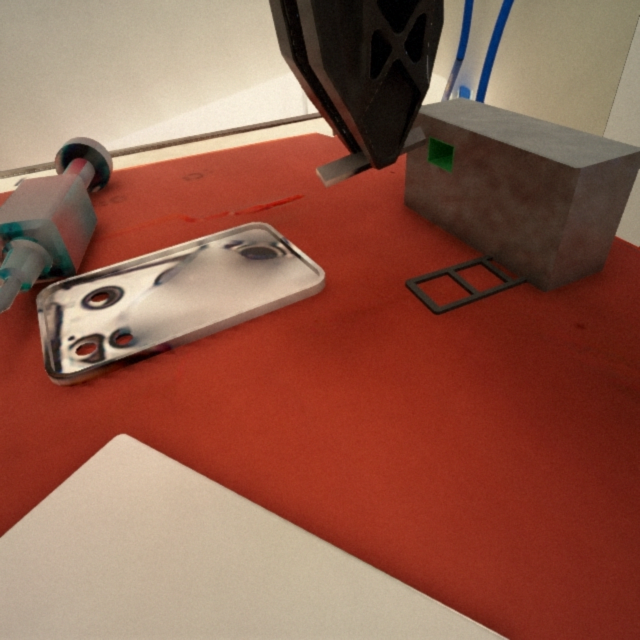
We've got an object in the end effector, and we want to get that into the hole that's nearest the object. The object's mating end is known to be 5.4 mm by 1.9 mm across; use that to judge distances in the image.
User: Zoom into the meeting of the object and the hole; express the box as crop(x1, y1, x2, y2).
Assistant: crop(290, 30, 480, 220)
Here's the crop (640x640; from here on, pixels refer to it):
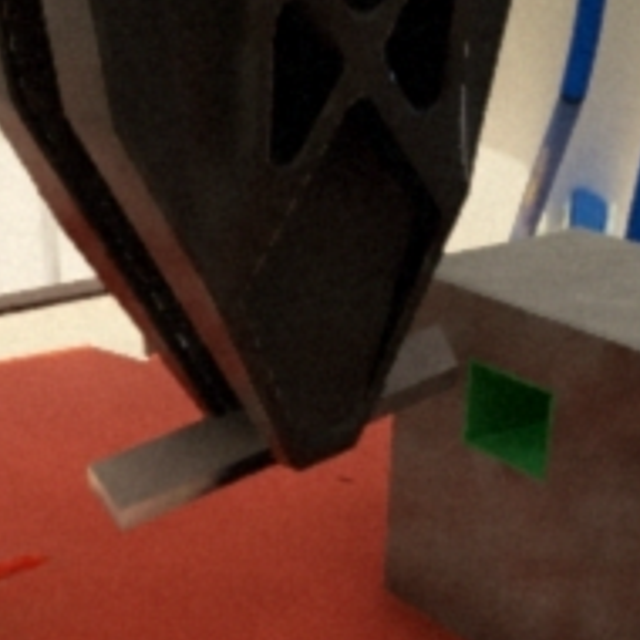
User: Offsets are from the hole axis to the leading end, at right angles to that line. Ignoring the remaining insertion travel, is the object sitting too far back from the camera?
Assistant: Yes.
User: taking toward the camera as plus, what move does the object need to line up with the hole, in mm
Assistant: +2.0 mm
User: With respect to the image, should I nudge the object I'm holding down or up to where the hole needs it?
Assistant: down
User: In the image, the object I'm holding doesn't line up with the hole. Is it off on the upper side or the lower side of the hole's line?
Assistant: upper
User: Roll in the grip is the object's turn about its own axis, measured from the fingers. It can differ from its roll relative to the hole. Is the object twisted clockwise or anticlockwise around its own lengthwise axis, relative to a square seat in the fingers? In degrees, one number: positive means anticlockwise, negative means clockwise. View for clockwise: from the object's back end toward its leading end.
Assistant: -15
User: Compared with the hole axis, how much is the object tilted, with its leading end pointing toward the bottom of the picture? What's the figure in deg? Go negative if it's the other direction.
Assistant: -8
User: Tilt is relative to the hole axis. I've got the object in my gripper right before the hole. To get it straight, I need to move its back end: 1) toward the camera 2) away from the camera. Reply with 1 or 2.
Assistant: 1
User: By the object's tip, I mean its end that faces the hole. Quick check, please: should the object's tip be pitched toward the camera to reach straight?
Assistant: No
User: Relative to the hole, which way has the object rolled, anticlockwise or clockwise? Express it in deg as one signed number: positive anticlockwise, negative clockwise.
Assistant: -16
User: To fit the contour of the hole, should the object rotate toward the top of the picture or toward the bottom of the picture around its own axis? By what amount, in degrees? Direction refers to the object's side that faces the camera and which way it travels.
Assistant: 16 deg up
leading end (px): [453, 349]
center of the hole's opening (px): [506, 418]
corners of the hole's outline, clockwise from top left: [472, 362], [551, 394], [541, 476], [465, 440]
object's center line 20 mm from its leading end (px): [230, 441]
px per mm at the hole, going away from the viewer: 8.0
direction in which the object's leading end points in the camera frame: [0.88, -0.42, 0.20]
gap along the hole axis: 2.5 mm
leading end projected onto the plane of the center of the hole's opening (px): [480, 343]
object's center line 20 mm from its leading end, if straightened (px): [228, 399]
